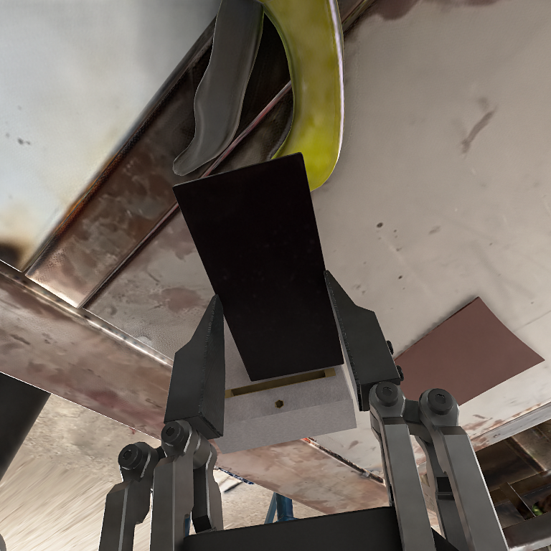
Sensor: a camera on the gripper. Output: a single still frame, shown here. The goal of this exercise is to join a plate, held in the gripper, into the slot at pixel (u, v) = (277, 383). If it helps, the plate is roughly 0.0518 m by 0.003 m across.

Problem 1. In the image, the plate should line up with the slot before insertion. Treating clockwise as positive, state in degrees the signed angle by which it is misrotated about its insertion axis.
+2°
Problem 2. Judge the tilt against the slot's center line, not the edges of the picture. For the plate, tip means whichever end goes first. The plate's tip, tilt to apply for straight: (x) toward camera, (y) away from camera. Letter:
y
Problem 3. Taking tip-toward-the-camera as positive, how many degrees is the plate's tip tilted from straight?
4 degrees
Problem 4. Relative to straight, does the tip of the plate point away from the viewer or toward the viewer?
toward
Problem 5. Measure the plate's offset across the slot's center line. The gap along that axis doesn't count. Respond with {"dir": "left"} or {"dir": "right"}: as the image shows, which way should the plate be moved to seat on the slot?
{"dir": "left"}
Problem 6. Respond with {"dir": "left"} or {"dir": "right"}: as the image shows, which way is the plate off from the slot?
{"dir": "right"}
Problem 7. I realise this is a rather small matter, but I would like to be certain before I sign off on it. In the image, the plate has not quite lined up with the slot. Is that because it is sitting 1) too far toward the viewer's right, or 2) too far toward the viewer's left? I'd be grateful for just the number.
1
